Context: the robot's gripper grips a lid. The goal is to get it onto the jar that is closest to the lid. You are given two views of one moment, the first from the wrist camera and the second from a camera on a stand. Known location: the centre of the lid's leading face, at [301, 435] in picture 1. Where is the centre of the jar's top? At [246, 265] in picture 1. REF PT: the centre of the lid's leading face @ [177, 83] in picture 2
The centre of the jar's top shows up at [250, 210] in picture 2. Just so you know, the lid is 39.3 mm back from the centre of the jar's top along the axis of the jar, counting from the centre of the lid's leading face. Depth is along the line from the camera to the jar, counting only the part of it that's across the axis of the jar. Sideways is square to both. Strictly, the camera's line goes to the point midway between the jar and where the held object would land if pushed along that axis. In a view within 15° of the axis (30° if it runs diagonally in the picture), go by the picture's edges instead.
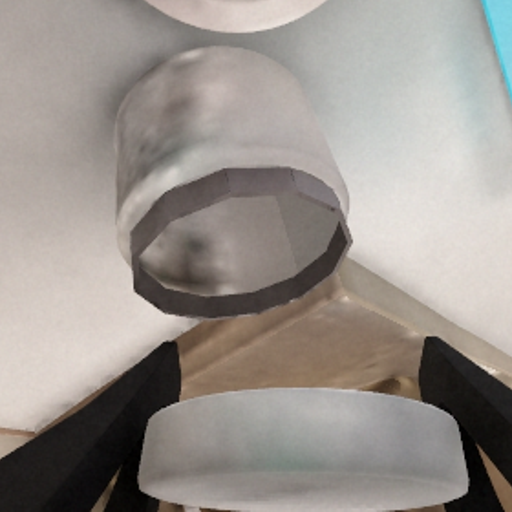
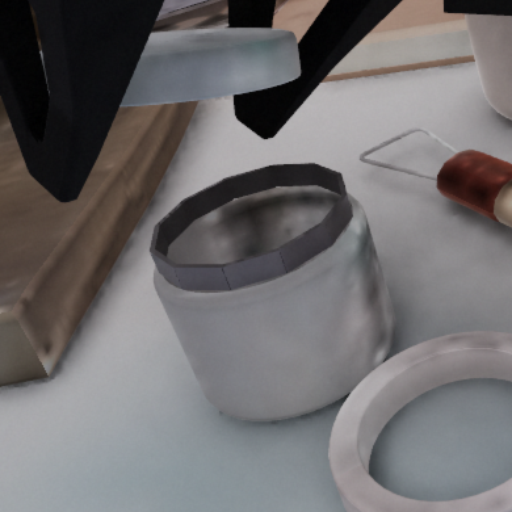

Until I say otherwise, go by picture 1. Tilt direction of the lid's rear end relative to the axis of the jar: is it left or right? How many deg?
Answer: 14° left

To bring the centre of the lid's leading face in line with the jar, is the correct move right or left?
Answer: left

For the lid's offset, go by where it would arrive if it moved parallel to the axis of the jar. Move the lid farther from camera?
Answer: No

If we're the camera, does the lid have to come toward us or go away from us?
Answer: toward us
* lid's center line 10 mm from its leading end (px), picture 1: [301, 492]
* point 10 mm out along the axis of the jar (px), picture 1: [254, 301]
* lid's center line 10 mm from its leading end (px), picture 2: [171, 43]
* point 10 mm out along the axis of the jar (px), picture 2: [238, 178]
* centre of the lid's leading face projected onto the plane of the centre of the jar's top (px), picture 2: [228, 214]
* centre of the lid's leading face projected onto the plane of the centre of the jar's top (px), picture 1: [261, 273]
